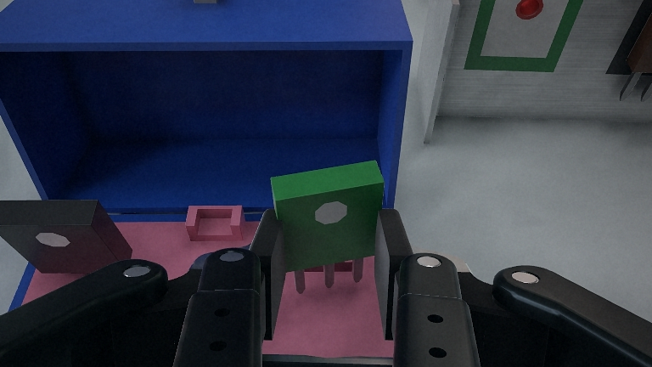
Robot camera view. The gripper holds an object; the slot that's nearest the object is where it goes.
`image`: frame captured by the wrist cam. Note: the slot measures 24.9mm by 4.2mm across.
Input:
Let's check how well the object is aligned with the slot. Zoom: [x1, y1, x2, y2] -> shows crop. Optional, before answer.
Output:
[220, 100, 450, 330]
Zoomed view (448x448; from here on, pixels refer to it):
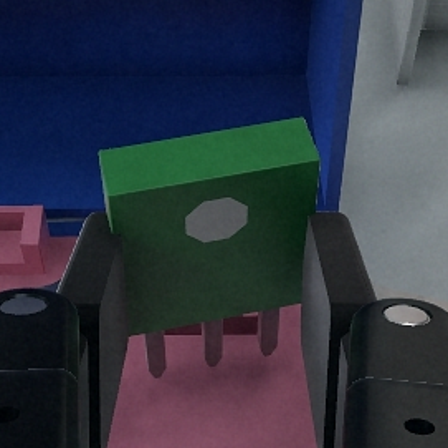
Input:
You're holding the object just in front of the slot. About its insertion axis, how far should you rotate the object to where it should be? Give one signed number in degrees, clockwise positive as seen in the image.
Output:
+12°
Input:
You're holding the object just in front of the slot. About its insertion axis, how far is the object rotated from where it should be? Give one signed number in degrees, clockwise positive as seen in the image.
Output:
-12°
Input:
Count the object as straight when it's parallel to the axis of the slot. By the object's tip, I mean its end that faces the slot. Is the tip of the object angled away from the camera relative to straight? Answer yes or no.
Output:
no
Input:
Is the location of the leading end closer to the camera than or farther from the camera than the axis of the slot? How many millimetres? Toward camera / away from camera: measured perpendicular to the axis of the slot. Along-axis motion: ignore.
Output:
9.5 mm closer
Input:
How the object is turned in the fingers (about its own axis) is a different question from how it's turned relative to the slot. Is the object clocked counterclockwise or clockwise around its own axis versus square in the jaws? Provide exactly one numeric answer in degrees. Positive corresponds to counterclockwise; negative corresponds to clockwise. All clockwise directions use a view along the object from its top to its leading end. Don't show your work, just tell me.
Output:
+14
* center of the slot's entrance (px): (211, 325)
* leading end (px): (212, 364)
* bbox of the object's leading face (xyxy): [151, 348, 272, 380]
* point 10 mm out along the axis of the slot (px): (211, 296)
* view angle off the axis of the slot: 31 deg
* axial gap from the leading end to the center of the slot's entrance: 2.7 mm
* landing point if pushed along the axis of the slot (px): (212, 371)
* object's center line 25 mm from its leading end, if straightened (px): (213, 287)
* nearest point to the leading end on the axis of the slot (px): (211, 318)
